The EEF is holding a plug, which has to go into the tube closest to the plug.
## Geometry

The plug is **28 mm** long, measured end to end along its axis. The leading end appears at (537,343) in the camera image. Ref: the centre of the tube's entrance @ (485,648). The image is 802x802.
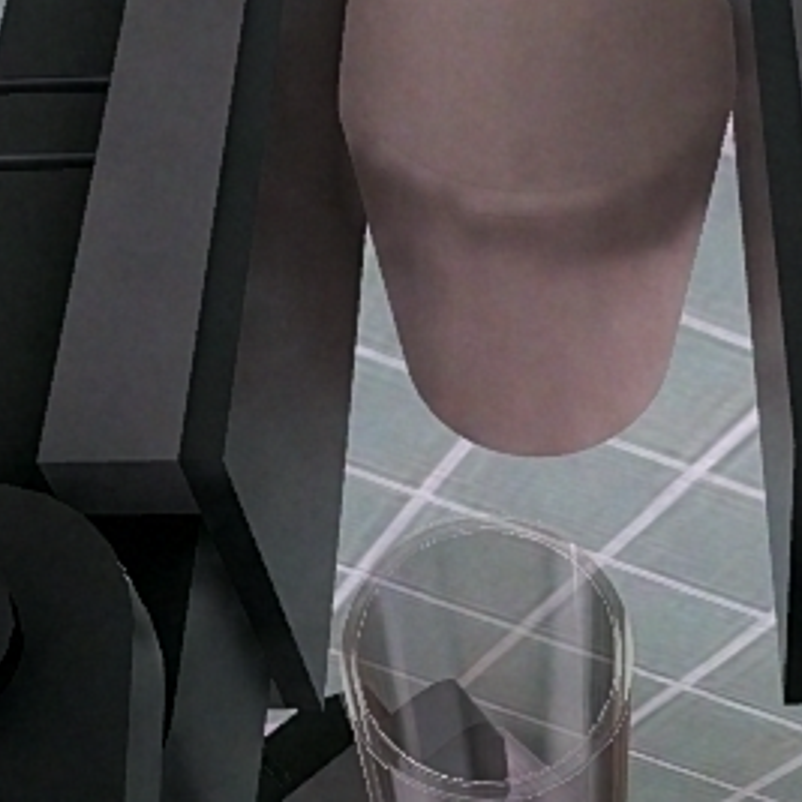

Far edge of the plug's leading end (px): (528,232)

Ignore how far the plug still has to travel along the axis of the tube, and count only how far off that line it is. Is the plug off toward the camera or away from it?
away

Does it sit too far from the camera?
Yes.
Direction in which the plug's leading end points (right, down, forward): [0.05, 0.63, 0.78]
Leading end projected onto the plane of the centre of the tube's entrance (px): (543,523)

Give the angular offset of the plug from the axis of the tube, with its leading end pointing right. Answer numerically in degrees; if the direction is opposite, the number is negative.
-1
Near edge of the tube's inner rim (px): (492,778)
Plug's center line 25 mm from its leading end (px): (533,71)
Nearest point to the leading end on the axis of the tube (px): (469,479)
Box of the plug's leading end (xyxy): [403, 233, 672, 463]
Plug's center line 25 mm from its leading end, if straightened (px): (527,78)
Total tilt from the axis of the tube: 1°
